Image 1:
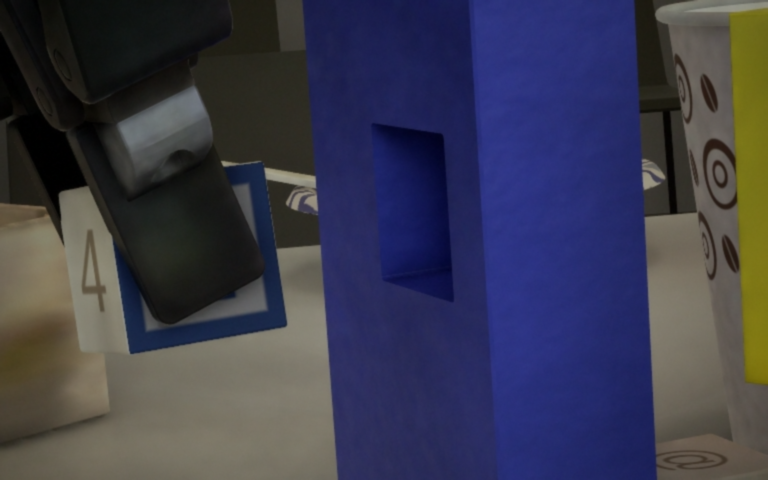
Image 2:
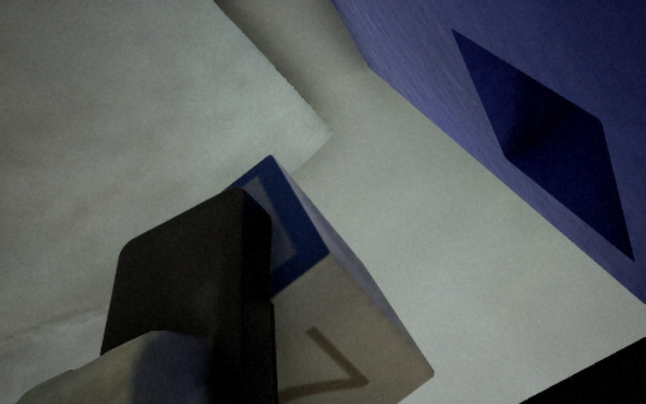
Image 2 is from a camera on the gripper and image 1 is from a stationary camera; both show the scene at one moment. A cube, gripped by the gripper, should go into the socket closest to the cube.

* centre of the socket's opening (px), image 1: (411, 210)
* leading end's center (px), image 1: (246, 246)
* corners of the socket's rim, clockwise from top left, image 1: (371, 122), (443, 133), (454, 303), (381, 280)
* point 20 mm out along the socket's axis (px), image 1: (315, 223)
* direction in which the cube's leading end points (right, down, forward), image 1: [0.89, -0.14, 0.42]
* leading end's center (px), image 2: (350, 258)
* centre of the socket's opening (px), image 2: (541, 143)
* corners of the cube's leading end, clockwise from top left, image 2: (270, 151), (363, 263), (438, 376), (330, 251)
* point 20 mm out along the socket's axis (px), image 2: (434, 224)
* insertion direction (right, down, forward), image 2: [0.80, -0.61, -0.02]
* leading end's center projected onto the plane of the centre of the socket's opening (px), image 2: (525, 125)
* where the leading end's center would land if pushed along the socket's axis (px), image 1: (407, 224)
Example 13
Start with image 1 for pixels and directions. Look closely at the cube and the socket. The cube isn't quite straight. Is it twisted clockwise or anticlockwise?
anticlockwise
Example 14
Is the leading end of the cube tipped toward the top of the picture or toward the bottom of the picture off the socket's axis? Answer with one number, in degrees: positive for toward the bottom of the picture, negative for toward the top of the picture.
-1
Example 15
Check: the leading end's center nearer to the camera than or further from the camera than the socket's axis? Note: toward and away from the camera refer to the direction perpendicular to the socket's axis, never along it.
further
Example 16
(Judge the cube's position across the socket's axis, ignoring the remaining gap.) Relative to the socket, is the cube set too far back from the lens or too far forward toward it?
Too far back from the lens, 2.5 mm.
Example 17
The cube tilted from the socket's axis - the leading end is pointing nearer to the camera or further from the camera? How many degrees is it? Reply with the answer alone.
further, 1 degree
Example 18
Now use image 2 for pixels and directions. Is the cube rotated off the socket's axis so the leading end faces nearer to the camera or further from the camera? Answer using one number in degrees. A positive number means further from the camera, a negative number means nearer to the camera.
-1
